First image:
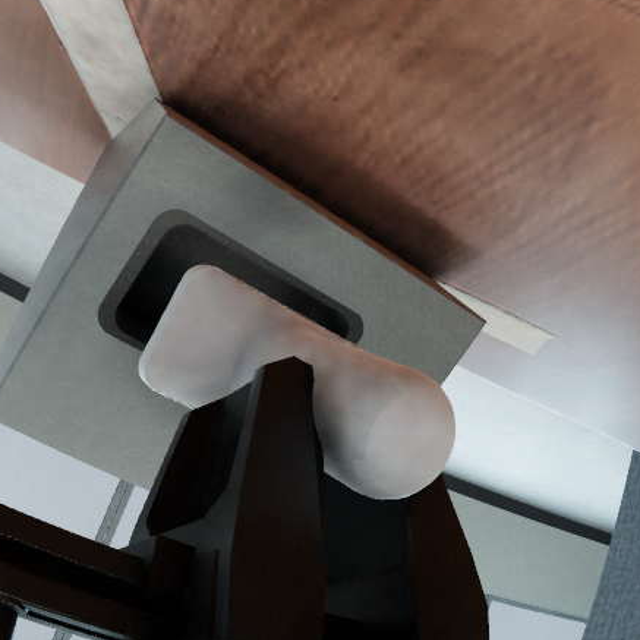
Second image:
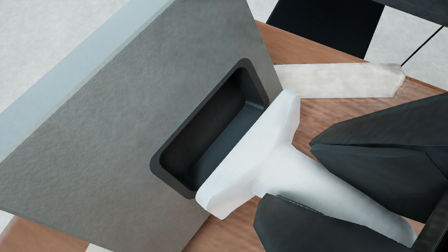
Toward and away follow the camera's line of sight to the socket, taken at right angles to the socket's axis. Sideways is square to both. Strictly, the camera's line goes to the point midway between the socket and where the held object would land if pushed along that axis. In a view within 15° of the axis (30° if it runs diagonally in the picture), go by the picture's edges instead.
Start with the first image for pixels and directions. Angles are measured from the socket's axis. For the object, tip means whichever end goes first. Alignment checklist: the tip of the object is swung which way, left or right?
left
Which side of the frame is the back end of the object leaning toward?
Right
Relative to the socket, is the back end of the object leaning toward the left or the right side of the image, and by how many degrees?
Toward the right side, 15 degrees
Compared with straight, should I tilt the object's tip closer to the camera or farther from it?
Closer to the camera.
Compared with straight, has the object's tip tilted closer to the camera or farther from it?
Farther from the camera.
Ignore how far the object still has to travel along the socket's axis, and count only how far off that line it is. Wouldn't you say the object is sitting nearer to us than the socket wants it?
No
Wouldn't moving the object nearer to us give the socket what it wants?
Yes
